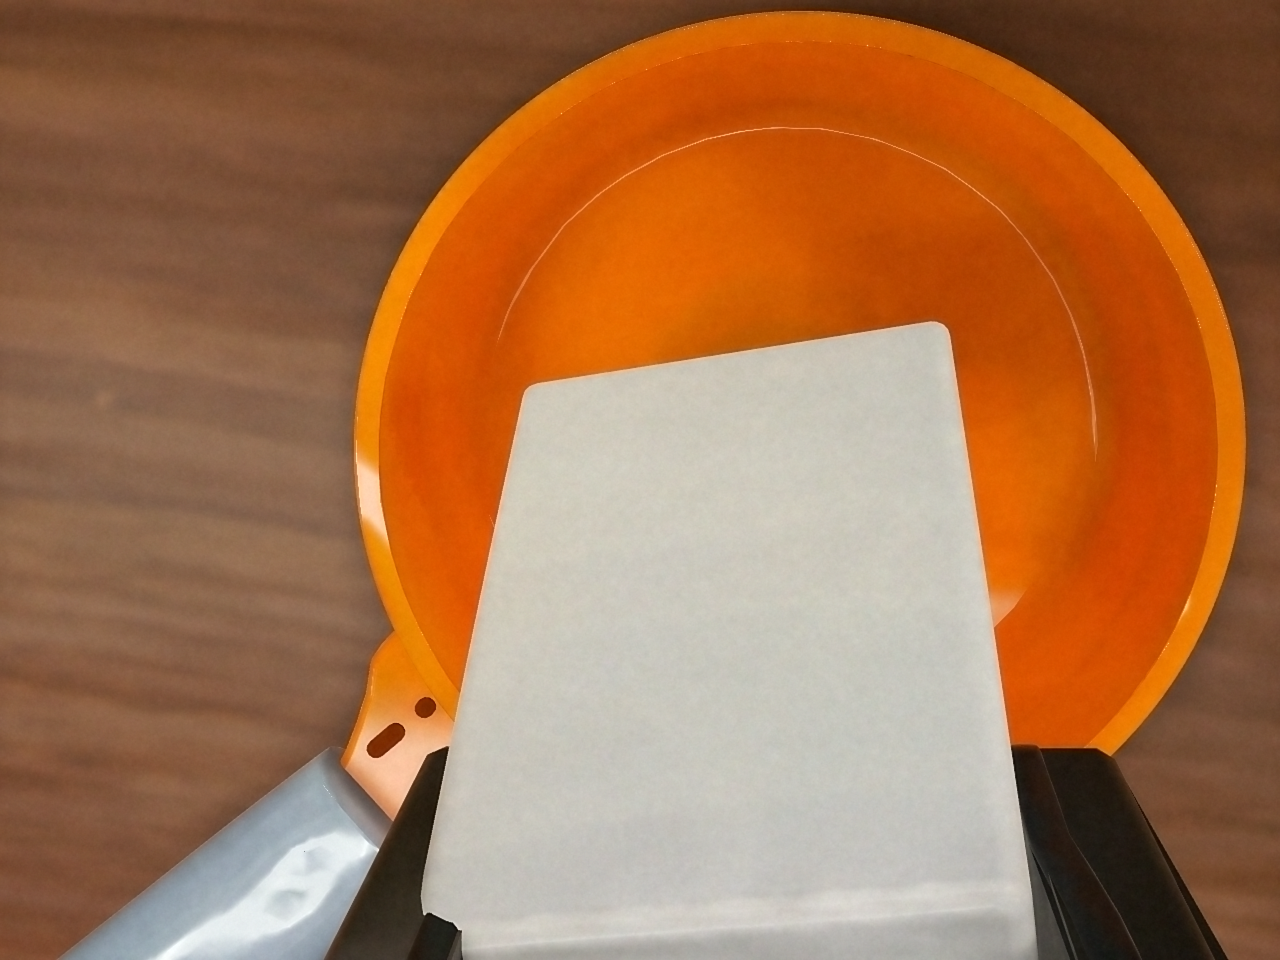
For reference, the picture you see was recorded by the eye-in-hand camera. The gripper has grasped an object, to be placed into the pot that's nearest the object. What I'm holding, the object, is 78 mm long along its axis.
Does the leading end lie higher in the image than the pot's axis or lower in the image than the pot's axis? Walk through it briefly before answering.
Leading end at (763,527), pot at (785,476)
Gap along the axis ≈ 18.8 mm
Pushed straight in, it lands at (765,483)
Its miss has a component of 6.9 px toward the bottom of the picture
Scale that way ≈ 9.63 px/mm
Offset = 6.9 / 9.63 = 0.7 mm
Final answer: Lower
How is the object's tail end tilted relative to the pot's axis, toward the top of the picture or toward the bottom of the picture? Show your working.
Leading end at (763,527)
30 mm back along its center line: (761,761)
If it were straight, that would be at (759,638)
The difference has a component of 131.6 px toward the bottom of the picture
At about 14.29 px/mm, that's 131.6 / 14.29 = 9.2 mm
Its tail end leans asin(9.2 / 30) = 18° that way, so its leading end points toward the top of the picture
Final answer: Down
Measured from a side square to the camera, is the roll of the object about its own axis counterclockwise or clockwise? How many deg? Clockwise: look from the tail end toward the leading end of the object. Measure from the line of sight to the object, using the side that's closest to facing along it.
Counterclockwise, 10°
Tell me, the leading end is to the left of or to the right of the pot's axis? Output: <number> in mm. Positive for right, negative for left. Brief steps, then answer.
Leading end at (763,527), pot at (785,476)
Gap along the axis ≈ 18.8 mm
Pushed straight in, it lands at (765,483)
Its miss has a component of 19.5 px left
Scale that way ≈ 9.89 px/mm
Offset = 19.5 / 9.89 = 2.0 mm
Final answer: -2.0
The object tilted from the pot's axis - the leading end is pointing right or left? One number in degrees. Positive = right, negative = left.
-1
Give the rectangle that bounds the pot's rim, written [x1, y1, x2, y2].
[384, 44, 1217, 856]
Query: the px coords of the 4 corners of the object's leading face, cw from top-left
(522,379), (946,310), (984,662), (614,704)
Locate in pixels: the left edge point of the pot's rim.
(381,468)
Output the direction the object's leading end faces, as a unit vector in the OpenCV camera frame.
[0.09, -0.49, 0.86]
